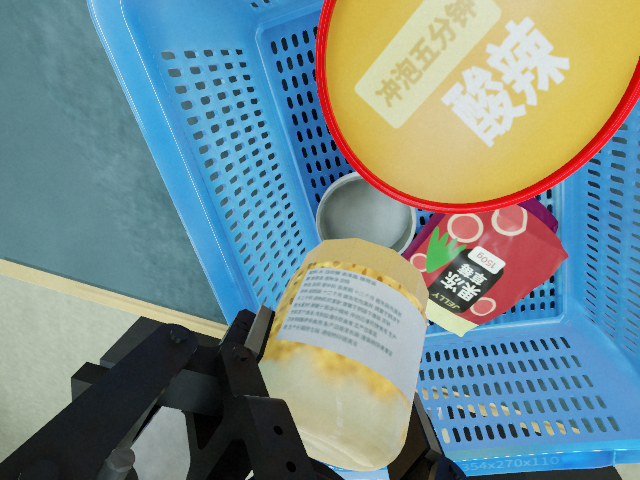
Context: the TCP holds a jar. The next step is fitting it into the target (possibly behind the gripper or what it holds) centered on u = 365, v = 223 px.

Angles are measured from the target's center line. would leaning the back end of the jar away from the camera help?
no
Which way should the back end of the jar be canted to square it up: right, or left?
It should be canted right.
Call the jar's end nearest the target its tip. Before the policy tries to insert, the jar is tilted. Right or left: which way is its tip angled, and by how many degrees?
Right, 14 degrees
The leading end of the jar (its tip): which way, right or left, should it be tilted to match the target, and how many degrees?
Left, 14°
